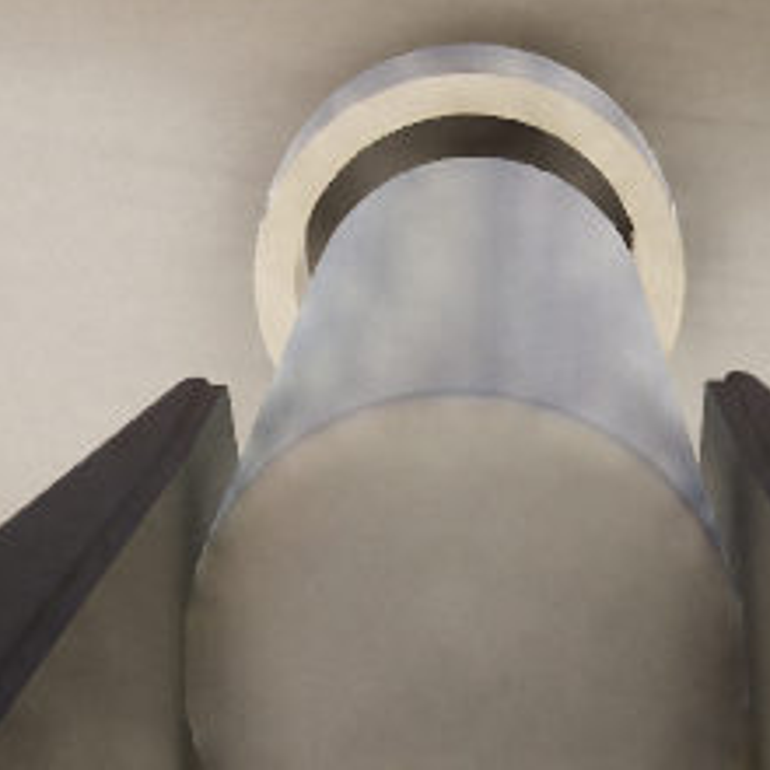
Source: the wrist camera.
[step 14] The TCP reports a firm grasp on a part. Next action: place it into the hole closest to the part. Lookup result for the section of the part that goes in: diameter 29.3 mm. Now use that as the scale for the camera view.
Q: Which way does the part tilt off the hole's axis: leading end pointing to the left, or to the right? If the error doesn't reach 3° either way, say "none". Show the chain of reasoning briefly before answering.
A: Leading end at [476, 322]
50 mm back along its center line: [473, 476]
If it were straight, that would be at [483, 542]
The difference has a component of 8.4 px to the left
At about 14.9 px/mm, that's 8.4 / 14.9 = 0.6 mm
Its back end leans asin(0.6 / 50) = 1° that way, so its leading end points to the right
=> none
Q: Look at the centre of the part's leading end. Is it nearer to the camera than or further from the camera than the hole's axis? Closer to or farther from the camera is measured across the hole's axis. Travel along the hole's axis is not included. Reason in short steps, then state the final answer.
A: Leading end at [476, 322], hole at [468, 283]
Gap along the axis ≈ 17.7 mm
Pushed straight in, it lands at [474, 266]
Its miss has a component of 17.0 px nearer to the camera
Scale that way ≈ 10.24 px/mm
Offset = 17.0 / 10.24 = 1.7 mm
=> nearer
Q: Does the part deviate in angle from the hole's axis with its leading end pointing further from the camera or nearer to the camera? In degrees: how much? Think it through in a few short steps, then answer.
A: If it were straight, the part would be seen about 17° from end-on
It's seen about 12° from end-on
Its back end leans 17 - 12 = 5° nearer to the camera, so its leading end points further from the camera
=> further, 5°
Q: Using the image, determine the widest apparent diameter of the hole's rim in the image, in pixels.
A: 348 px
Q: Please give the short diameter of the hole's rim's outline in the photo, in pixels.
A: 329 px
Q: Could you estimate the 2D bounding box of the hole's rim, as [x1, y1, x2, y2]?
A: [296, 113, 643, 446]
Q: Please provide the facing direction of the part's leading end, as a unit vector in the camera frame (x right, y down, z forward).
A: [0.09, -0.11, 0.99]
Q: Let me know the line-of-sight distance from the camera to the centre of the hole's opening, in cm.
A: 23.6 cm
